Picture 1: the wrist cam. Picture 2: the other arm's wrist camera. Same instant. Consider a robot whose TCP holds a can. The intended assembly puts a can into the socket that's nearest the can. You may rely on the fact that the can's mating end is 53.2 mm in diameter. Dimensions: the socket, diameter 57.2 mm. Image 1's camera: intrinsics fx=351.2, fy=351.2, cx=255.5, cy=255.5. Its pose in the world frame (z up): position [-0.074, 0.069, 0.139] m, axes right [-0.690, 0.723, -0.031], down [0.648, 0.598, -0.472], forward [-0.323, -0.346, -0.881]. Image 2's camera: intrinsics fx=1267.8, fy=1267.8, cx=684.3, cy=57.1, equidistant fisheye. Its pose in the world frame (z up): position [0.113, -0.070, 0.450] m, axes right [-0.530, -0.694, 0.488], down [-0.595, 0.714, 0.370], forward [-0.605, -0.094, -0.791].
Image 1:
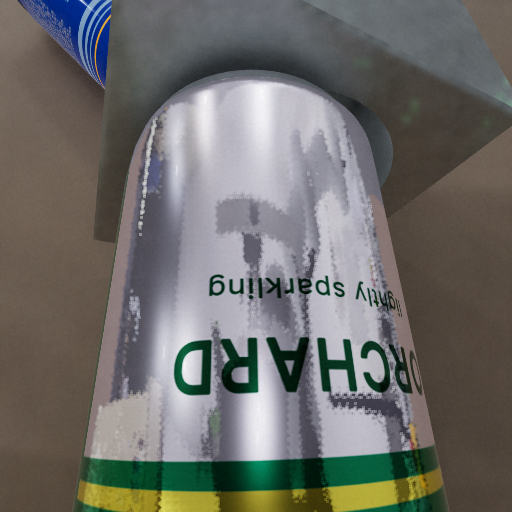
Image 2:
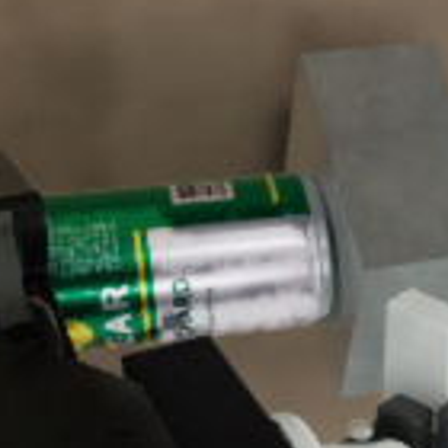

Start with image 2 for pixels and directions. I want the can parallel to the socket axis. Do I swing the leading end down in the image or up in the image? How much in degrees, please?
Up, 2°
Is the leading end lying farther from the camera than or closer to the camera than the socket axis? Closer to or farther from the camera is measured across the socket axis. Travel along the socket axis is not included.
Closer
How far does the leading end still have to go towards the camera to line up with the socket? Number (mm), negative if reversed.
-15.3
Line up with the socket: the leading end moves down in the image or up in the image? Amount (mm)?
Down, 0.5 mm
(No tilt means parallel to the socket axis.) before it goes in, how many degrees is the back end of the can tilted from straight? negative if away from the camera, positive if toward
-2°
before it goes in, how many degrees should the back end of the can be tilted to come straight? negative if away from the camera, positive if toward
+2°
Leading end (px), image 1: (250, 158)
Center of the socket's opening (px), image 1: (283, 180)
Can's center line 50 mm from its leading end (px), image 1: (256, 380)
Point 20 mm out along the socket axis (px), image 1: (289, 243)
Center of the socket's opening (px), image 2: (319, 248)
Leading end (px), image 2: (318, 246)
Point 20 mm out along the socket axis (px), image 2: (266, 255)
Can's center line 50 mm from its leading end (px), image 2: (176, 261)
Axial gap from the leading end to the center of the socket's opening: 3.6 mm
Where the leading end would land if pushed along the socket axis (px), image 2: (328, 245)
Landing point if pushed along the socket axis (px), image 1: (250, 147)
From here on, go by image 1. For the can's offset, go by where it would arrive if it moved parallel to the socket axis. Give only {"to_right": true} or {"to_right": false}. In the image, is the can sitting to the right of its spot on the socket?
{"to_right": false}
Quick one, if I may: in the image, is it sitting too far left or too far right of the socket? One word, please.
left
